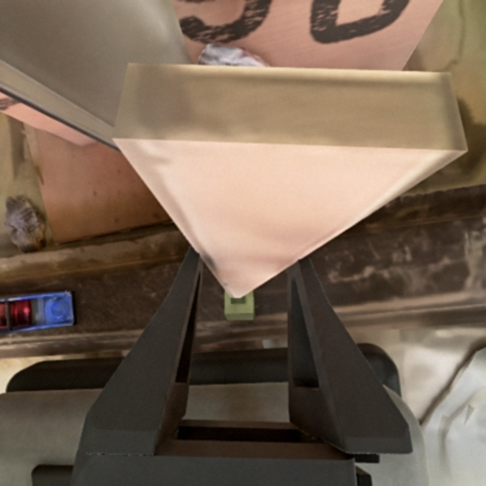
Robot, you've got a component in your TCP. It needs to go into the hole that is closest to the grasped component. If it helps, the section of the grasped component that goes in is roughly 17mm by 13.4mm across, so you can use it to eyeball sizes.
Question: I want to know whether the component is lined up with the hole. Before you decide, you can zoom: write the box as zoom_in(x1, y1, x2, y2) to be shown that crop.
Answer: zoom_in(200, 260, 300, 360)
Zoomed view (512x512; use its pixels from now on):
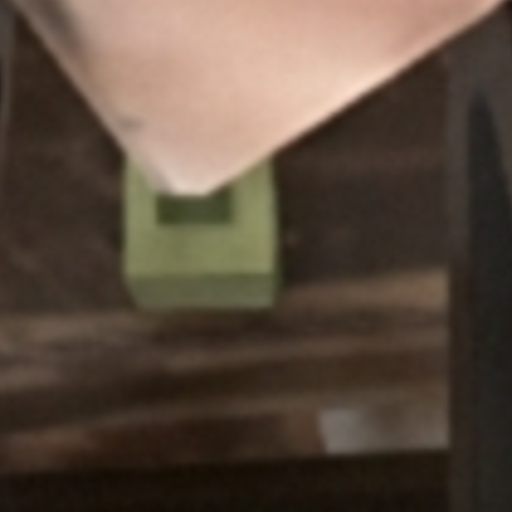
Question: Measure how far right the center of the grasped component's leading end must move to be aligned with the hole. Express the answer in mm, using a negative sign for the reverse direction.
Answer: 1
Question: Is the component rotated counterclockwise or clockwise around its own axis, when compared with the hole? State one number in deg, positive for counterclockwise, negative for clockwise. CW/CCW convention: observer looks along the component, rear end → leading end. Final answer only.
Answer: -3
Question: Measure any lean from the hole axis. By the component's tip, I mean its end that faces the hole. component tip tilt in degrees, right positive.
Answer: -5
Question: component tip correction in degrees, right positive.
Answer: 5
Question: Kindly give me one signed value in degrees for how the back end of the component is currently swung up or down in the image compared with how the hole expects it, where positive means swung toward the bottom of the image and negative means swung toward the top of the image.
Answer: +5°
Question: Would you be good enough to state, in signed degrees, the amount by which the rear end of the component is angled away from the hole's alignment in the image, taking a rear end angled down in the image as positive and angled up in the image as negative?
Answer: +5°
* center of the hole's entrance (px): [193, 177]
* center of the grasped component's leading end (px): [183, 144]
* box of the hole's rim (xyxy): [156, 130, 232, 224]
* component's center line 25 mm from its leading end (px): [189, 120]
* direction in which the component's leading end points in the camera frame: [-0.06, 0.30, 0.95]
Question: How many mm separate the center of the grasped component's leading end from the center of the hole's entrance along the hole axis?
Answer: Hard to tell from nearly end-on: about 9 to 38 mm. A side view would settle it.
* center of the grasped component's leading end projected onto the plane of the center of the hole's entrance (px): [190, 178]
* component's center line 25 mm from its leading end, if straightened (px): [176, 106]
